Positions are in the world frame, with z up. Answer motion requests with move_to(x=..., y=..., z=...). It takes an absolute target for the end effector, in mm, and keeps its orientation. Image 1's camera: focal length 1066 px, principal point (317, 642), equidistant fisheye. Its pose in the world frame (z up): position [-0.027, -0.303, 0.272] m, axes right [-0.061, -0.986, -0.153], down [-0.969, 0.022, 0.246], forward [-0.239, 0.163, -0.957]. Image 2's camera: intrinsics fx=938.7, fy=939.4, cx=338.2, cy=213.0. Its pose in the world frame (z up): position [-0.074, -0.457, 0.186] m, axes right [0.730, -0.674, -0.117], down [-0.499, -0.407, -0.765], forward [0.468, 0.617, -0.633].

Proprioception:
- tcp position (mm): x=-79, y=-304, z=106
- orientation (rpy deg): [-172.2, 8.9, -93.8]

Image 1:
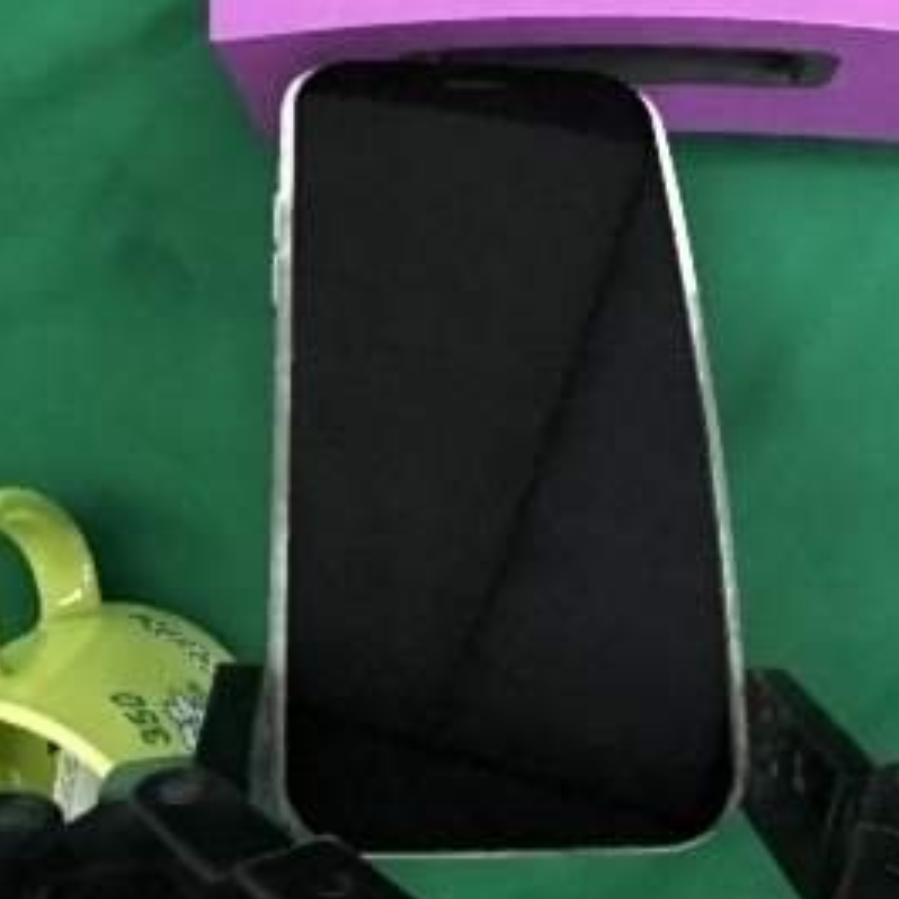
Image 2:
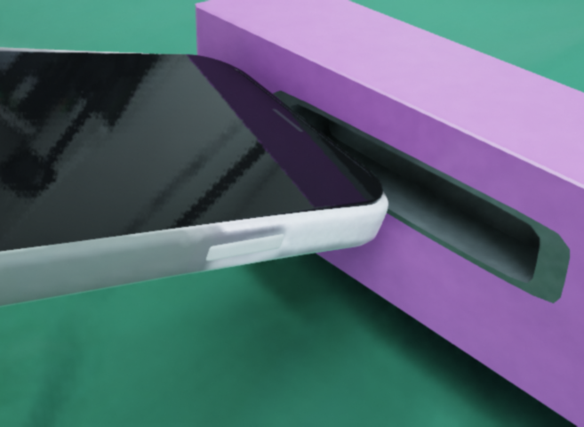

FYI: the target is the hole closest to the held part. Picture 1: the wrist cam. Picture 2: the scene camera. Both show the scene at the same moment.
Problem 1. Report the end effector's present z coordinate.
106 mm
